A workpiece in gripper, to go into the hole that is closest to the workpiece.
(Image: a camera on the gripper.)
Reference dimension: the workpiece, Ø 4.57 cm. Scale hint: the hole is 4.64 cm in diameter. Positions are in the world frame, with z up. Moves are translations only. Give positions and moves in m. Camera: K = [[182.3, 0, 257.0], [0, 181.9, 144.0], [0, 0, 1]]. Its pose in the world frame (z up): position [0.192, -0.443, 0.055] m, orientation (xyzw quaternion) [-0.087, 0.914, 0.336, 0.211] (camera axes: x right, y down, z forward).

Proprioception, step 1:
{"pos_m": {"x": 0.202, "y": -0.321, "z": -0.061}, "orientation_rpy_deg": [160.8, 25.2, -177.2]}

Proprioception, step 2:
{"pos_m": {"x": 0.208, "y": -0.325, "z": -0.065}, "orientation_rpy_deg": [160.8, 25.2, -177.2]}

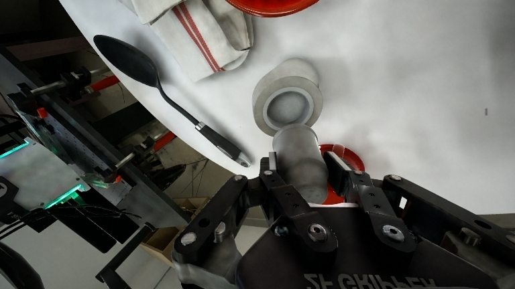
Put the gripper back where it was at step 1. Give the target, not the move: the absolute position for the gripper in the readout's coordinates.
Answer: {"x": 0.202, "y": -0.321, "z": -0.061}
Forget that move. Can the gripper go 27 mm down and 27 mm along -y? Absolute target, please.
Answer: {"x": 0.208, "y": -0.352, "z": -0.092}
